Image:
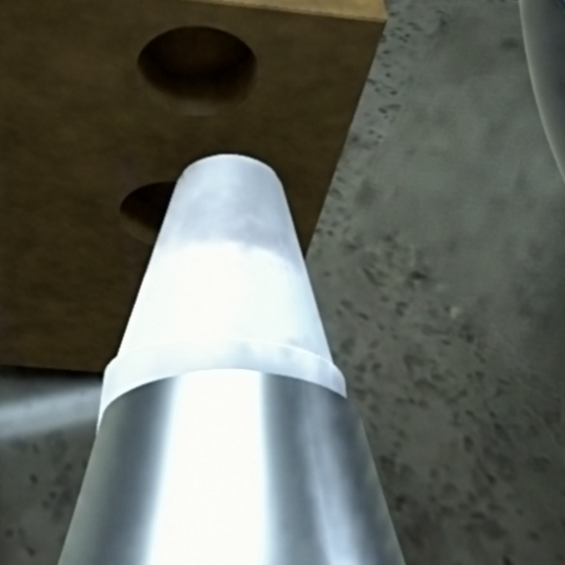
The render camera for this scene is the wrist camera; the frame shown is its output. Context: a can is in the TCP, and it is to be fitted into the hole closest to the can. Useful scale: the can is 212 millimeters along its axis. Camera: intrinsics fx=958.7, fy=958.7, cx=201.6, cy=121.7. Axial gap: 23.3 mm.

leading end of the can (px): (229, 175)
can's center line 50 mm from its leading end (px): (225, 462)
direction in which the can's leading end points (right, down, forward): [0.03, -0.78, 0.63]
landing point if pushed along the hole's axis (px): (228, 86)
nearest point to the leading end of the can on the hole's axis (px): (196, 161)

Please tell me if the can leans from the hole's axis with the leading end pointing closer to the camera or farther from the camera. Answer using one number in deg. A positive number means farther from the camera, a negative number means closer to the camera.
-7

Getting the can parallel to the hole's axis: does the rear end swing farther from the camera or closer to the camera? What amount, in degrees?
closer, 7°

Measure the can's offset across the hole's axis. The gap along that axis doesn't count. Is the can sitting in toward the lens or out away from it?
out

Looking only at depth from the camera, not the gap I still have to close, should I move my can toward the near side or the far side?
Toward the near side.
